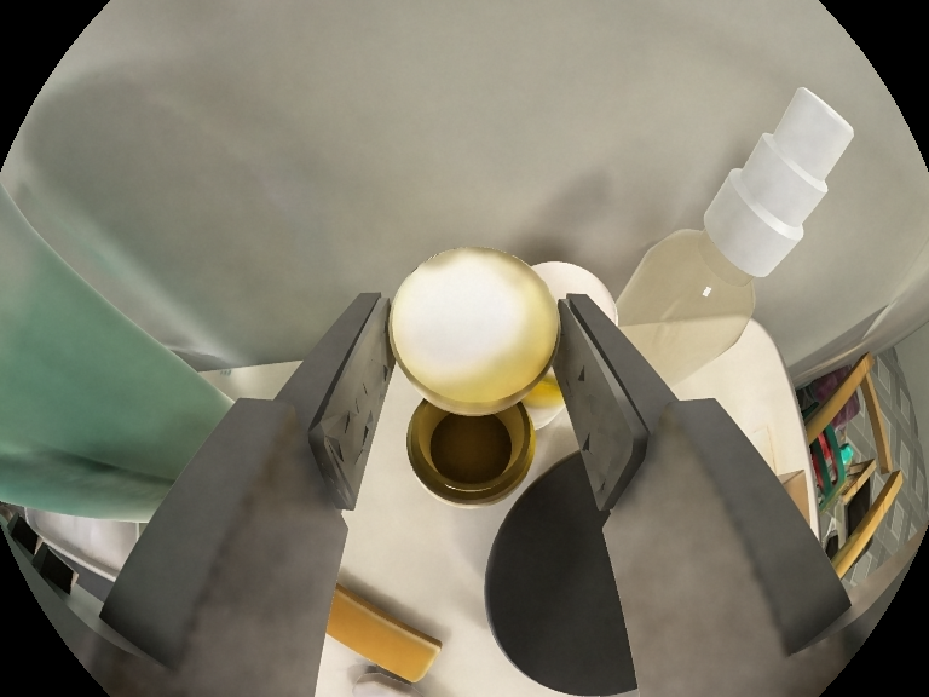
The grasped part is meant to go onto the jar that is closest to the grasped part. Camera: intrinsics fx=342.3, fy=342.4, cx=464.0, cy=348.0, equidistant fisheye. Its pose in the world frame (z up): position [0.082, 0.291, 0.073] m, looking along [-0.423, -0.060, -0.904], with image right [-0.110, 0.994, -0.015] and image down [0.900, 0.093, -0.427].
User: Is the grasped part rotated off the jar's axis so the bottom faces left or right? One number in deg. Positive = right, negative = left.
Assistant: -1
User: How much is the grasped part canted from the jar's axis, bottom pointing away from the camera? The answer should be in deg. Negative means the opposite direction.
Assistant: +10
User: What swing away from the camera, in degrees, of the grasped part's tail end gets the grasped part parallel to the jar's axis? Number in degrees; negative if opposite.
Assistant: +10
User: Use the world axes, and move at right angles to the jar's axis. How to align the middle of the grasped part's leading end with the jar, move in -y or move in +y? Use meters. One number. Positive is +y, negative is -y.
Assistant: +0.0013
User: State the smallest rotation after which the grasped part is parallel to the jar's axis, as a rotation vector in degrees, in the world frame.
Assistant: [2, -10, 0]
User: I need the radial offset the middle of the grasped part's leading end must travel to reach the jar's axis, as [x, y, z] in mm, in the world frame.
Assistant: [17.5, 1.3, 0.0]
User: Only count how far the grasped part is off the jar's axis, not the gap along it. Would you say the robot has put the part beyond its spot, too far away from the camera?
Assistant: Yes
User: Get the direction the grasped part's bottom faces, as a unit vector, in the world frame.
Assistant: [-0.17, -0.03, -0.99]
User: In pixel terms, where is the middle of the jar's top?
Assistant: (471, 430)
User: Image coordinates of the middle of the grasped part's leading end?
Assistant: (473, 341)
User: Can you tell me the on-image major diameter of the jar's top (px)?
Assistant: 120 px
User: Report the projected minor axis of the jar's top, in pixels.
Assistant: 114 px
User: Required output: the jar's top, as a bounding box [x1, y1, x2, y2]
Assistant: [412, 375, 530, 490]
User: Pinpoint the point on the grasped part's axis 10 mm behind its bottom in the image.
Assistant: (474, 326)
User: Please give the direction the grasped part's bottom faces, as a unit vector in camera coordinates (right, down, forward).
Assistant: [0.00, 0.27, 0.96]
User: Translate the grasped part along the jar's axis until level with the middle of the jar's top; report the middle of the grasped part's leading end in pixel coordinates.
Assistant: (473, 357)
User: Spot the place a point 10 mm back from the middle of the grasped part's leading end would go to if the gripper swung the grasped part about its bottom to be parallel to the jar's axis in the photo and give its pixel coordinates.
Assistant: (474, 318)
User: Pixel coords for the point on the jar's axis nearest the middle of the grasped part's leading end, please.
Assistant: (471, 422)
